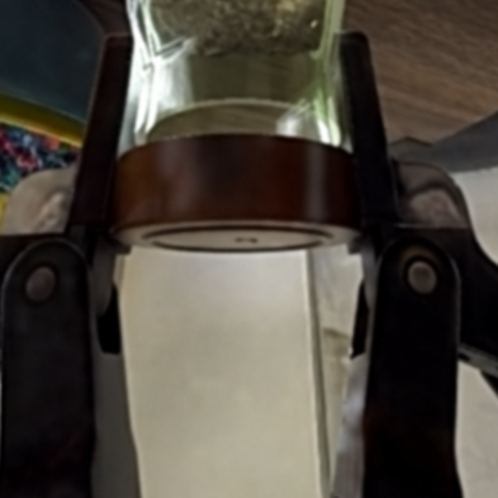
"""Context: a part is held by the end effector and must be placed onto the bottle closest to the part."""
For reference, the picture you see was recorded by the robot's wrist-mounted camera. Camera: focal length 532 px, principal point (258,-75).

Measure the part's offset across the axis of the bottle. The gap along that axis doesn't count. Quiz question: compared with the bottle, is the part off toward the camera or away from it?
Away from it
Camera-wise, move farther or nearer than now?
Nearer
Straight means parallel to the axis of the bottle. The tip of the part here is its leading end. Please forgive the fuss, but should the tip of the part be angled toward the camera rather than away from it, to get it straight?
No
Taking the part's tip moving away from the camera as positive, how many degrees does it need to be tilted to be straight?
5°
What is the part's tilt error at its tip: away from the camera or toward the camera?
The tip is off by 5° toward the camera.
